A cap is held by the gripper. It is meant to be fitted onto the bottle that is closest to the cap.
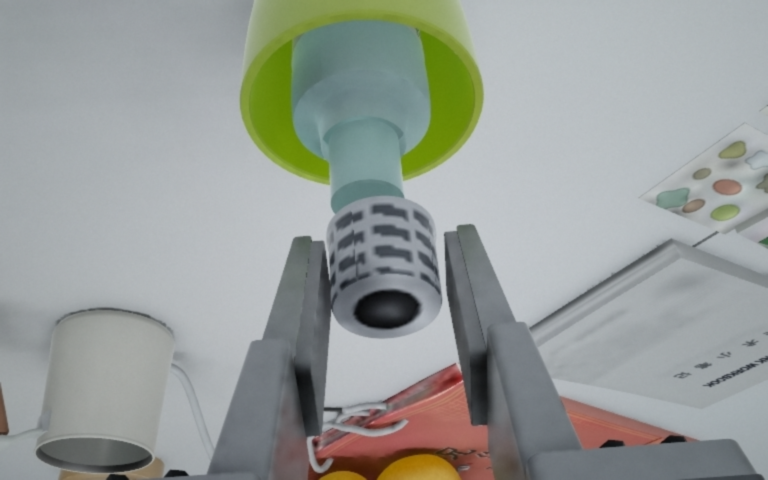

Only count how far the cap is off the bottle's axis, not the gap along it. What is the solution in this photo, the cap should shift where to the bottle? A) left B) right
A
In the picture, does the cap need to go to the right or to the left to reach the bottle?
It needs to go to the left.
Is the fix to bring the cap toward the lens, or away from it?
Away from the lens, 6 mm.
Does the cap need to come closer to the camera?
No.
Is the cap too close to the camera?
Yes.
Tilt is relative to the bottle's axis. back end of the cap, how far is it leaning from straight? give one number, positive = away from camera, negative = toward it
-7°
